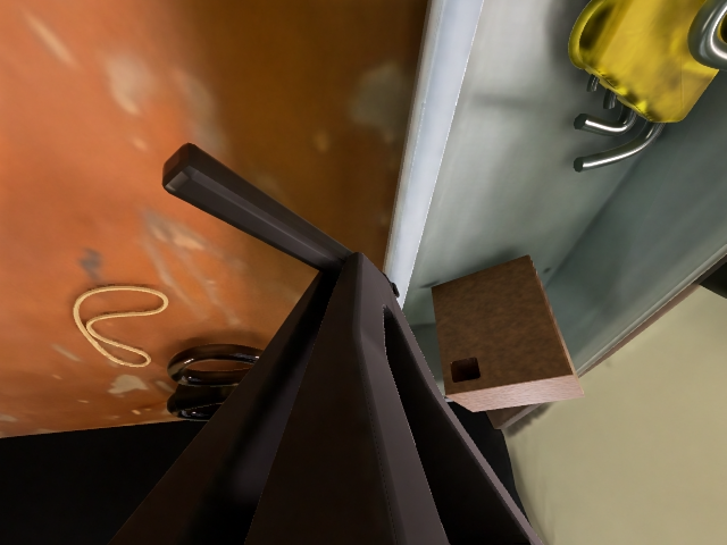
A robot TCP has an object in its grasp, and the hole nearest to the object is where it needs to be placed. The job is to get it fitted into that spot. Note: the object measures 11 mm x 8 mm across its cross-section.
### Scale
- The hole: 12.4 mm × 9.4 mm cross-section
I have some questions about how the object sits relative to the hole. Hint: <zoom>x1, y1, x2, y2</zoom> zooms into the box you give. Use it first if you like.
<zoom>260, 200, 550, 490</zoom>
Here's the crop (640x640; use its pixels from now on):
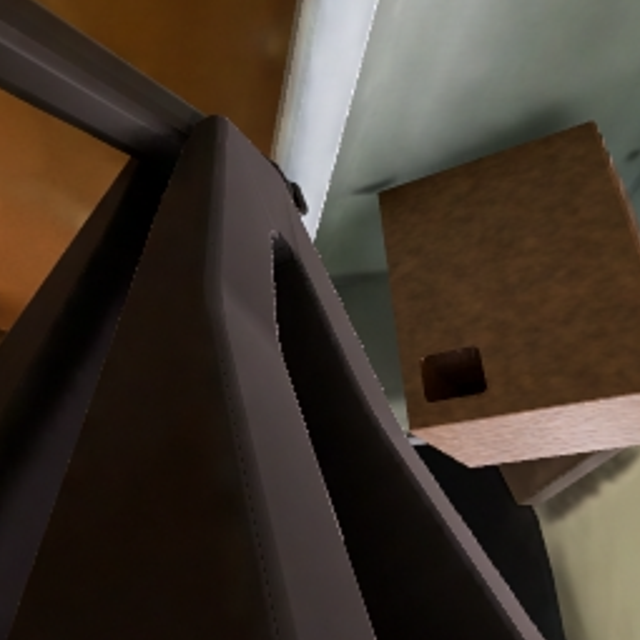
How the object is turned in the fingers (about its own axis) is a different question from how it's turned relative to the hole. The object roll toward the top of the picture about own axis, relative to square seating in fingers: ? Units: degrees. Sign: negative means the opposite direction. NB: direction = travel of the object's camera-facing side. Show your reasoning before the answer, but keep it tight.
Across its leading end, its midline runs from [238, 225] to [303, 189]
Square in the fingers, that would run from [237, 221] to [304, 194]
So it's rolled about 7° toward the top of the picture
Answer: 7
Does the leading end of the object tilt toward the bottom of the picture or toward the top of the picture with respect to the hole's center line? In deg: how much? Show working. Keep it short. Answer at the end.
Leading end at [270, 207]
30 mm back along its center line: [140, 135]
If it were straight, that would be at [129, 91]
The difference has a component of 45.6 px toward the bottom of the picture
At about 6.95 px/mm, that's 45.6 / 6.95 = 6.6 mm
Its rear end leans asin(6.6 / 30) = 13° that way, so its leading end points toward the top of the picture
Answer: 13° up
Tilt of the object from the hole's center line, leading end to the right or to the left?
Left
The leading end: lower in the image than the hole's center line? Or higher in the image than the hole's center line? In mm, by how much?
4.5 mm higher
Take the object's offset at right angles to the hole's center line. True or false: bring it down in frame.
True
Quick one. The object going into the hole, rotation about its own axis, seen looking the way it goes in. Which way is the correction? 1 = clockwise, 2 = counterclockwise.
1
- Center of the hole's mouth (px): [452, 374]
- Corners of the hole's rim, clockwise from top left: [418, 357], [478, 344], [487, 392], [425, 403]
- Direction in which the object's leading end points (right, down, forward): [0.51, 0.31, 0.80]
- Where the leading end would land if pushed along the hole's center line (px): [445, 352]
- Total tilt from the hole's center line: 13°
